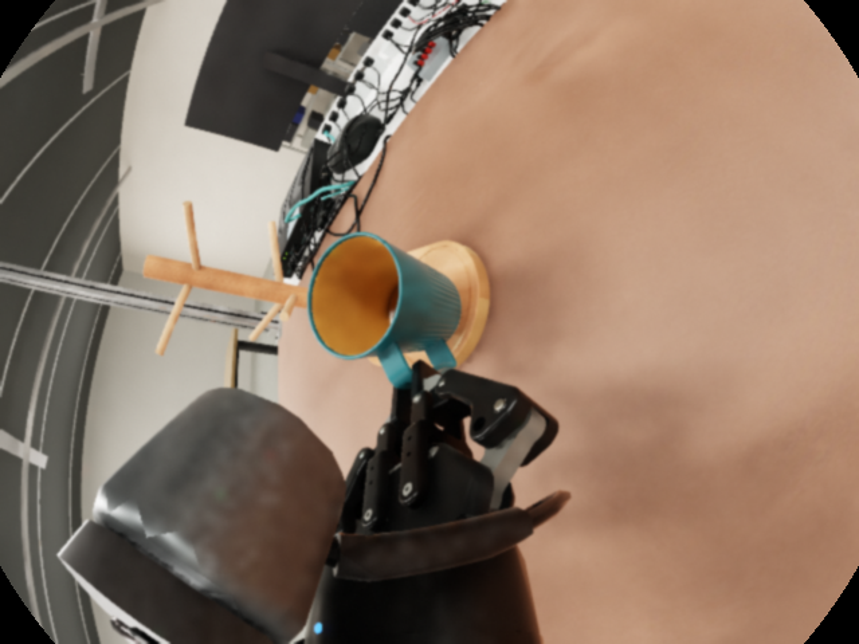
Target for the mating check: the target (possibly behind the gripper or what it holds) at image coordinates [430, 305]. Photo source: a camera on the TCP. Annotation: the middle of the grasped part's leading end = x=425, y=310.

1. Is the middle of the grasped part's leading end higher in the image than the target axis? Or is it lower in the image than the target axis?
Lower

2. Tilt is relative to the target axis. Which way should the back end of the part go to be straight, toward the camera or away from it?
Away from the camera, by 24°.

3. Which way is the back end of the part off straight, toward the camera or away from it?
Toward the camera, by 24°.

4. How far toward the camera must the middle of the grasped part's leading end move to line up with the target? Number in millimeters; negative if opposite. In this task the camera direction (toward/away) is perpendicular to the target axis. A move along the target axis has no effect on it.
-30.6

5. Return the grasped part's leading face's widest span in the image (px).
79 px

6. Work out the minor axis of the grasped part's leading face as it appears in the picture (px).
68 px

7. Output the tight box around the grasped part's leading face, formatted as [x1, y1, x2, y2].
[393, 271, 462, 350]

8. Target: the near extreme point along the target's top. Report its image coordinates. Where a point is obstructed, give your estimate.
x=472, y=314

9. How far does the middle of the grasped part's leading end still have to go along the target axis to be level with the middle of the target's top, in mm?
26.0 mm

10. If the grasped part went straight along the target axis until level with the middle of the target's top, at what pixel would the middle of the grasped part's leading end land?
x=448, y=315

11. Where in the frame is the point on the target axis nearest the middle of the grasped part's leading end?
x=408, y=300

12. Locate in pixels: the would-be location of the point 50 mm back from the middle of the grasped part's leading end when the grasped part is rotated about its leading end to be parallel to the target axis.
x=375, y=298
